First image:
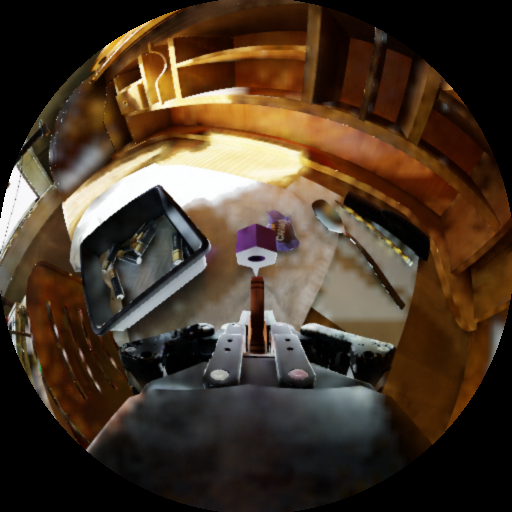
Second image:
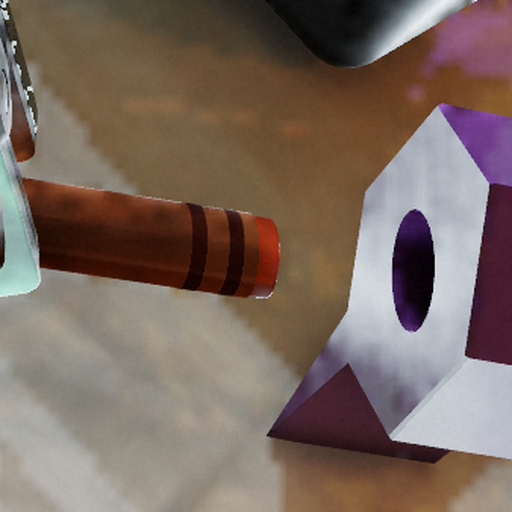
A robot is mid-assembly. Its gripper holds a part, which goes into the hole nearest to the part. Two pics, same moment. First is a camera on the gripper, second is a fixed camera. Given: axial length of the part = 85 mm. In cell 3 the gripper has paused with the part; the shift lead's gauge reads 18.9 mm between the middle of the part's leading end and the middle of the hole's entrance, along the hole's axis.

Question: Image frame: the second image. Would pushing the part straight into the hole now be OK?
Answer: Not yet. Tilt the part's back end 4 deg nearer to the camera, pivoting on its leading end. Shift the part 2.1 mm nearer to the camera. Then push it straight in.
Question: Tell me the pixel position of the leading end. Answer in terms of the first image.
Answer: (257, 277)
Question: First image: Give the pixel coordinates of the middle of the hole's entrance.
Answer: (256, 258)
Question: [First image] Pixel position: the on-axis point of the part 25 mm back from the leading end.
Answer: (257, 303)
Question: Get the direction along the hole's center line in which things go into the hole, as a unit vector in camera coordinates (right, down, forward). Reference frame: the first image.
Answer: [-0.02, -0.86, 0.52]
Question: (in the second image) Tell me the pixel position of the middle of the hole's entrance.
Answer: (412, 270)
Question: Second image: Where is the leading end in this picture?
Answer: (271, 259)
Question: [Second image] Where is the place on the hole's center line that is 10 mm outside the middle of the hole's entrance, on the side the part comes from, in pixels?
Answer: (343, 257)
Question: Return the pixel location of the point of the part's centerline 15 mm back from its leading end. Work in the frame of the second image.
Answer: (160, 241)
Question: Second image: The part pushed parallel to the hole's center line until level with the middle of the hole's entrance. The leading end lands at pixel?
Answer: (403, 282)
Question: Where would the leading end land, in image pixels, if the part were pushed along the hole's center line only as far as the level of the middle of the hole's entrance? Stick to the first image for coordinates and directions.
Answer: (256, 260)
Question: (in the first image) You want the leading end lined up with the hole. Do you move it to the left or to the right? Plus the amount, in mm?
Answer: 0.3 mm left
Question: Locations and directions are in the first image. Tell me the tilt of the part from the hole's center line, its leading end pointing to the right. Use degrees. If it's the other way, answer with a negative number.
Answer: 1
